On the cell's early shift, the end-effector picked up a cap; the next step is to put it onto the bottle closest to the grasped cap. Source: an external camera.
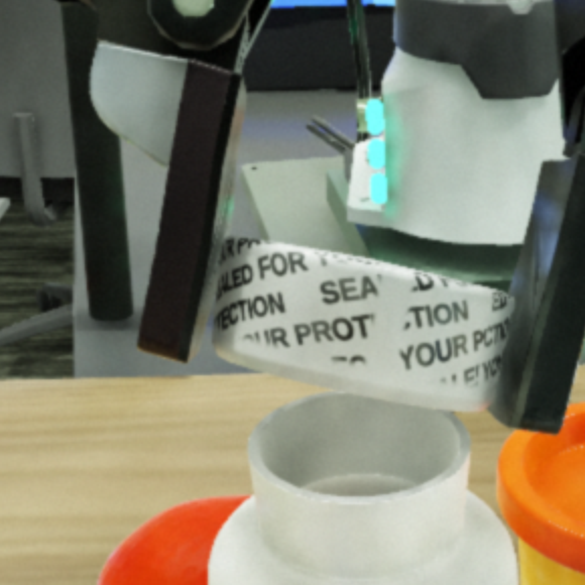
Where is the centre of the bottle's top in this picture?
(358, 440)
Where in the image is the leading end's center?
(351, 384)
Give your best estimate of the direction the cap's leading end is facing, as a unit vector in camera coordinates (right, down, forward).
[-0.19, 0.98, 0.07]
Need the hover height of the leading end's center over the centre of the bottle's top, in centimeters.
1.0
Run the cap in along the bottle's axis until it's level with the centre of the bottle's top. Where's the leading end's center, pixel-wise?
(353, 447)
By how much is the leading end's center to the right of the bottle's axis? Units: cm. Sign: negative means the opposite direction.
-0.1
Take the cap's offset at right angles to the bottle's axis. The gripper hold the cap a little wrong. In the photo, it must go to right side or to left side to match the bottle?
Right side
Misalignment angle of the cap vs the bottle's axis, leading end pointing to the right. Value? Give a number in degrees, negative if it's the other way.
-12.3
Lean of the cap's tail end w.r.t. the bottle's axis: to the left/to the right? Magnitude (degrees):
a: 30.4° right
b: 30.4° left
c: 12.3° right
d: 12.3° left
c
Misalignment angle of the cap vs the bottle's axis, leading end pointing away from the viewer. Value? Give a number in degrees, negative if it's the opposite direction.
-23.1
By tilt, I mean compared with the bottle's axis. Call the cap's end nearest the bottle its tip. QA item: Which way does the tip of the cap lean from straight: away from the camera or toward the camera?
The tip leans 23.1° toward the camera.
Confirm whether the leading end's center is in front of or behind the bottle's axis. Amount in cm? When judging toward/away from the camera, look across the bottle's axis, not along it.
0.2 cm in front
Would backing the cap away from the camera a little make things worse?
No
